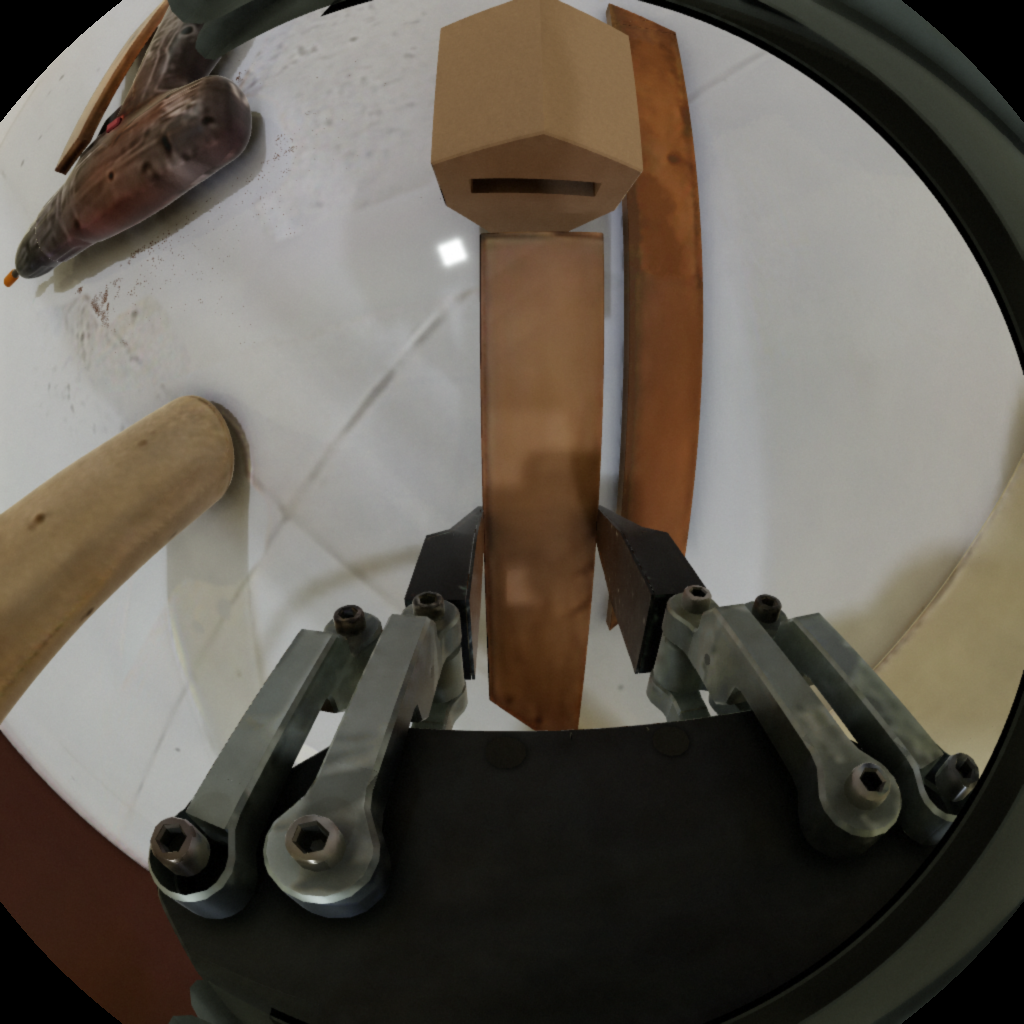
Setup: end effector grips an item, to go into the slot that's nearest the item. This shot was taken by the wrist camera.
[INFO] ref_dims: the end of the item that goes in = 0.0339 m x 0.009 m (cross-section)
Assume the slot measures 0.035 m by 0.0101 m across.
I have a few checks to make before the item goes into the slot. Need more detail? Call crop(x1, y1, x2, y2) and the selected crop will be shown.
crop(240, 60, 850, 670)
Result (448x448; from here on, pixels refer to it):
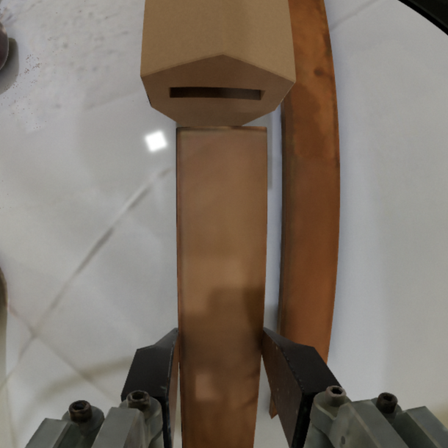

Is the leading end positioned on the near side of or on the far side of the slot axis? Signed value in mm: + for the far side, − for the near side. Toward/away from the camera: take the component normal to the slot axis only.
6.5

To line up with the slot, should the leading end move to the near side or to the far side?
near side

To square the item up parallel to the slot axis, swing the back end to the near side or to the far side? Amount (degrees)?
1° to the near side

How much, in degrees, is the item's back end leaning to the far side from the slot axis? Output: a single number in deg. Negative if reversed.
1

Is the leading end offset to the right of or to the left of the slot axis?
right

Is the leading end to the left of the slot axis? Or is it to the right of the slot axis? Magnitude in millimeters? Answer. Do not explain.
1.7 mm right
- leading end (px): [221, 127]
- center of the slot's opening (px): [216, 92]
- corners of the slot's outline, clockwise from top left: [167, 87], [265, 90], [260, 100], [169, 97]
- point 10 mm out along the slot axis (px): [216, 115]
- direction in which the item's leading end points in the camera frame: [-0.01, -0.95, -0.32]
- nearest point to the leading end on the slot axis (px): [216, 122]
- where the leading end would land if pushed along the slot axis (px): [220, 99]
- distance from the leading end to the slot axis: 6.7 mm
